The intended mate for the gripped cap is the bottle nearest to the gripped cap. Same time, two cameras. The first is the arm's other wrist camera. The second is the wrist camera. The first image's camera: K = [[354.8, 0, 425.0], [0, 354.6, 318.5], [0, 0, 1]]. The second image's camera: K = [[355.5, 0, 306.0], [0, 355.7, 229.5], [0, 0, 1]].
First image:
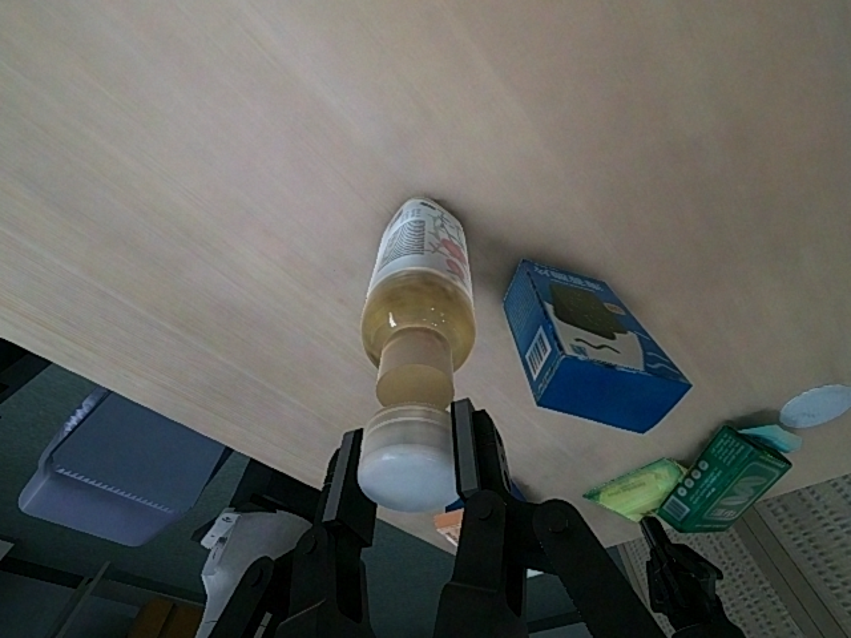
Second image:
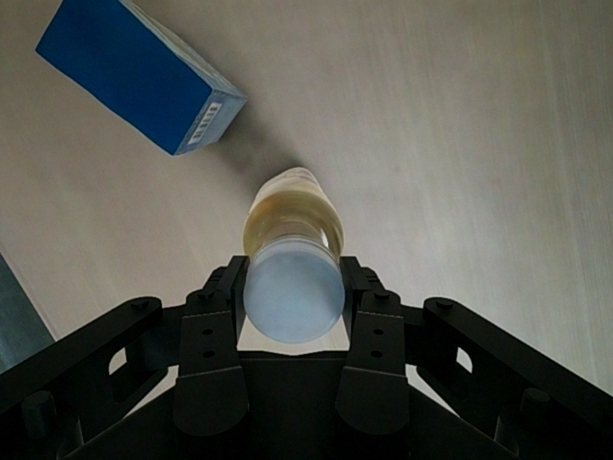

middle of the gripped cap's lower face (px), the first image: (414, 437)
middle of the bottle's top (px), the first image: (415, 393)
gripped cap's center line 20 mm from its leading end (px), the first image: (411, 484)
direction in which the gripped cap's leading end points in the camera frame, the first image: [0.03, -0.57, 0.82]
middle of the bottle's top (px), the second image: (293, 266)
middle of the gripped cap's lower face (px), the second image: (294, 279)
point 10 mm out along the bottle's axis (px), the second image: (293, 274)
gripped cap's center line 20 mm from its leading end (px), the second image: (294, 301)
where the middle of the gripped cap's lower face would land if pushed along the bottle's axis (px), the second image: (294, 262)
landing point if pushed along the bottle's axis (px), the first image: (416, 396)
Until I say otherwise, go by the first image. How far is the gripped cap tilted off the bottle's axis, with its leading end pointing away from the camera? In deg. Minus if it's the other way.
1
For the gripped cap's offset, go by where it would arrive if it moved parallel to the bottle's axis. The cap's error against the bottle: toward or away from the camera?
Away
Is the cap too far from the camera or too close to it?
Too far from the camera, by 2.2 mm.
